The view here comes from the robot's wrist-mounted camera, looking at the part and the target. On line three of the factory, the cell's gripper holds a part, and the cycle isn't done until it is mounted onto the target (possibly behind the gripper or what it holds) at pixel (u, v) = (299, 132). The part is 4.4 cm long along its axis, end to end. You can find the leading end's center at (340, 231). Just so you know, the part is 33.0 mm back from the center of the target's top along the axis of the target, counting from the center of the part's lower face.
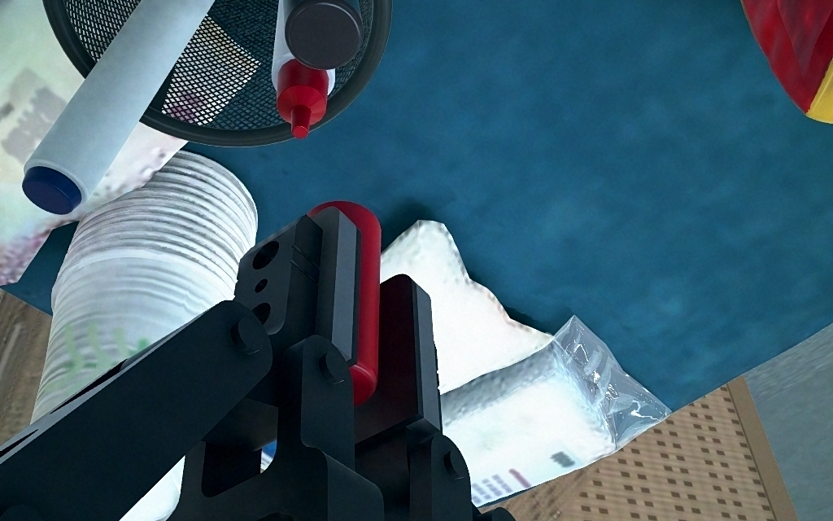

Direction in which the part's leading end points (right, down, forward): [-0.05, -0.67, 0.74]
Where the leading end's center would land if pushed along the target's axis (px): (344, 142)

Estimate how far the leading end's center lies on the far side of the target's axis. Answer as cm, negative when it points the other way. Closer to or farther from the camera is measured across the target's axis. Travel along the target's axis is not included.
0.19

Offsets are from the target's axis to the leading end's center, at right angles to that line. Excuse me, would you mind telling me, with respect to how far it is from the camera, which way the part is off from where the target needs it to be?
Too far from the camera

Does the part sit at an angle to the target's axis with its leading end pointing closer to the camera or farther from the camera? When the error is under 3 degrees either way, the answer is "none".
none

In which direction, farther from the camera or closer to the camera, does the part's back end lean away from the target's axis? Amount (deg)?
Closer, 1 degree

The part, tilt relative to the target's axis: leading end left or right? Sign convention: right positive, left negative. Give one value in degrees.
-1

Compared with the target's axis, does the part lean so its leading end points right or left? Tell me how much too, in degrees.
Left, 1 degree
